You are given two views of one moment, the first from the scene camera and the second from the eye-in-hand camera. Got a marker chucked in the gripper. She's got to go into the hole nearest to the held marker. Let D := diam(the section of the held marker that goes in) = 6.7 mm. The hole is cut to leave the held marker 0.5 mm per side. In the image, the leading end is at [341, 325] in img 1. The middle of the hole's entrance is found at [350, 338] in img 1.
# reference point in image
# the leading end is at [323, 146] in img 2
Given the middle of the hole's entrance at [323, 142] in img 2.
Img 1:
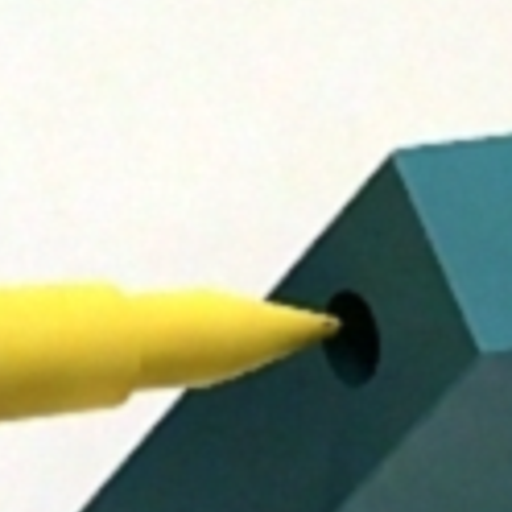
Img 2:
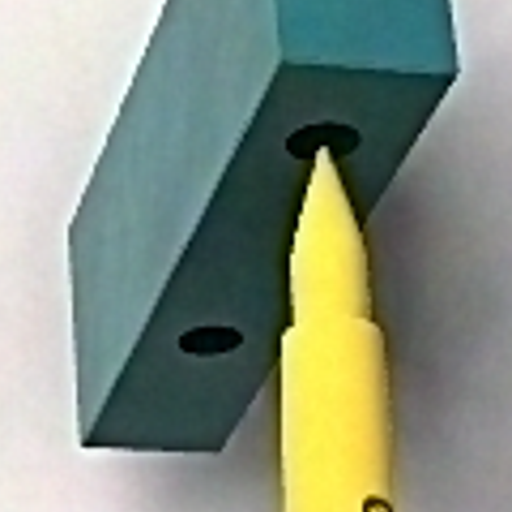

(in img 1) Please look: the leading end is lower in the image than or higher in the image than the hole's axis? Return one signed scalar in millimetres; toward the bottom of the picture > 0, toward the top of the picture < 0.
-1.2
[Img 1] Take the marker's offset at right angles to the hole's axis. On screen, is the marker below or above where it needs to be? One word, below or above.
above
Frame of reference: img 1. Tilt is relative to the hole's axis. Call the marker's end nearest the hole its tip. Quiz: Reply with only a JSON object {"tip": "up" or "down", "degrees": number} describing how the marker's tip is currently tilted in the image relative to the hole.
{"tip": "down", "degrees": 3}
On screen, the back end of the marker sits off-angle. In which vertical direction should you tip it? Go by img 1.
Down
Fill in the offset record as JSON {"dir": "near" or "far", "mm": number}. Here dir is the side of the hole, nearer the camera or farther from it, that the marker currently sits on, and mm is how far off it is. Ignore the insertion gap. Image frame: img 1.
{"dir": "near", "mm": 1.1}
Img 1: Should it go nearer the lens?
No
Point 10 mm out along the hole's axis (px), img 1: [247, 353]
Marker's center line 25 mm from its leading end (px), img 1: [73, 348]
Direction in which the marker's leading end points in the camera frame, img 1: [0.83, -0.09, 0.55]
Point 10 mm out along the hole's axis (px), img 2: [332, 227]
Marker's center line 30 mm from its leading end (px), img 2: [336, 412]
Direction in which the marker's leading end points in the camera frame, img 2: [-0.01, -0.88, 0.47]
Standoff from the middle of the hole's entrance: 1.5 mm
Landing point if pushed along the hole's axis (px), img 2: [322, 134]
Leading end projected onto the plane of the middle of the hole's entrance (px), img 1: [356, 323]
